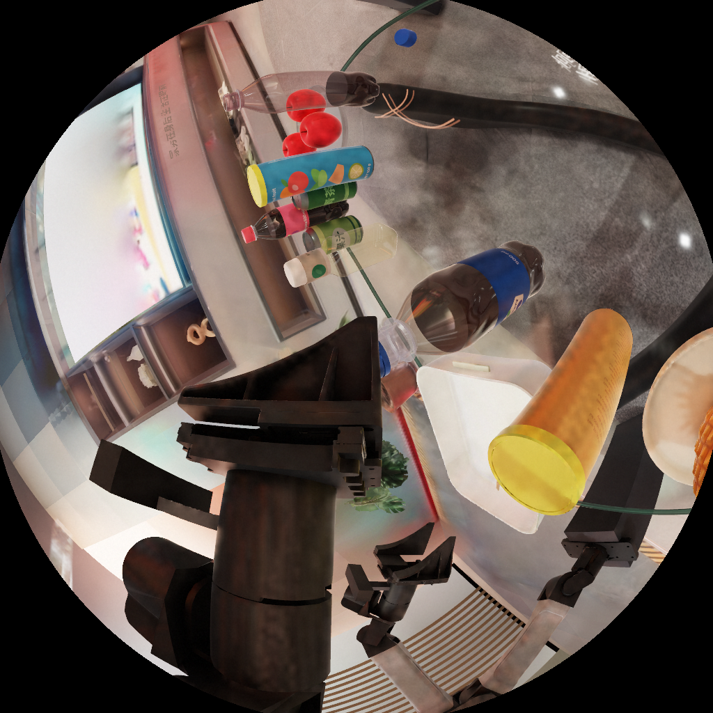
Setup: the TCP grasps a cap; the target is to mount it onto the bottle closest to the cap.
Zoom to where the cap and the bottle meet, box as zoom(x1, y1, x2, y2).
zoom(340, 300, 440, 400)
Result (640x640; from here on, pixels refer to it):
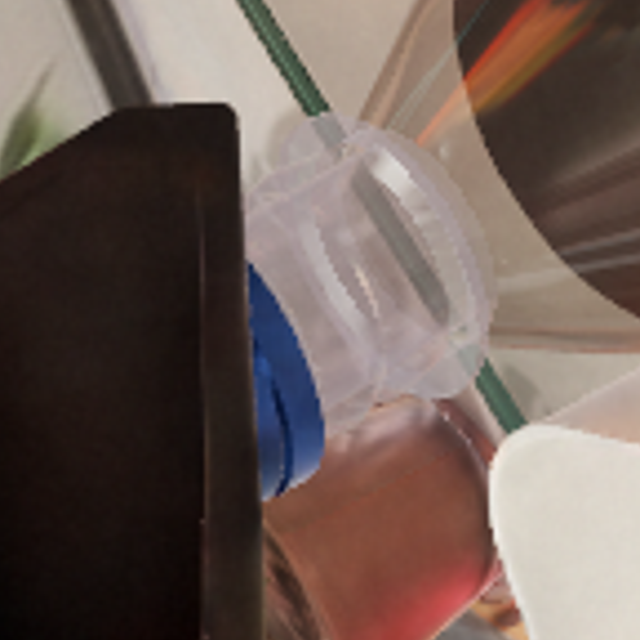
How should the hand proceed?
It's lined up and straight, so slide it straight on.
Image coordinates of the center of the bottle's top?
(245, 336)
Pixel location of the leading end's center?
(229, 344)
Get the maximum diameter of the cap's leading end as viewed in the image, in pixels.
306
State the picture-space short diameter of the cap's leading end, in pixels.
116
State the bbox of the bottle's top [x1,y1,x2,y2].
[172, 223, 324, 446]
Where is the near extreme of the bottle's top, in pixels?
(291, 309)
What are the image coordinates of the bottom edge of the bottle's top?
(308, 445)
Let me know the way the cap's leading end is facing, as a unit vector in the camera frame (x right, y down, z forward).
[0.83, -0.46, 0.31]
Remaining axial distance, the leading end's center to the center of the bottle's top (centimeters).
0.21 cm
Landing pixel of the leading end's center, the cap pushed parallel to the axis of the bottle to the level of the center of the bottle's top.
(246, 335)
